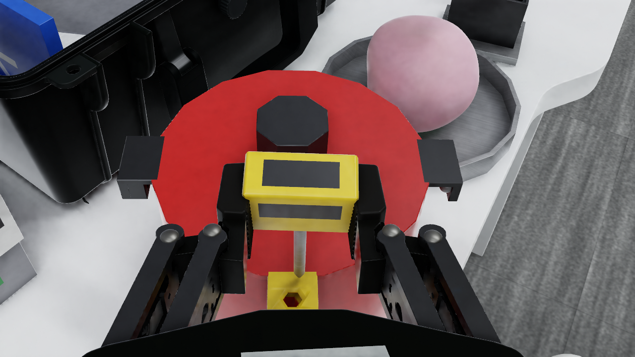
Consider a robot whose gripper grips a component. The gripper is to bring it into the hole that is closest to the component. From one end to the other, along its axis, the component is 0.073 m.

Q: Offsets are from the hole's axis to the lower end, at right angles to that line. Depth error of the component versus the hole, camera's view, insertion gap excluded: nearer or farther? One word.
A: farther

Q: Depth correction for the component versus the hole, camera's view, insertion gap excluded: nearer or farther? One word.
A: nearer

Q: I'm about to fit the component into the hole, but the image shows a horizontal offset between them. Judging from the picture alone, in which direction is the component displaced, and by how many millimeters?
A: Right, 2.1 mm.

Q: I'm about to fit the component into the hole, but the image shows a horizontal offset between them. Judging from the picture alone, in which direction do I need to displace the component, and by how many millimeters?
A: Left, 2.1 mm.

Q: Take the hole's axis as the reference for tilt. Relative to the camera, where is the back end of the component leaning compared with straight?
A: Toward the camera
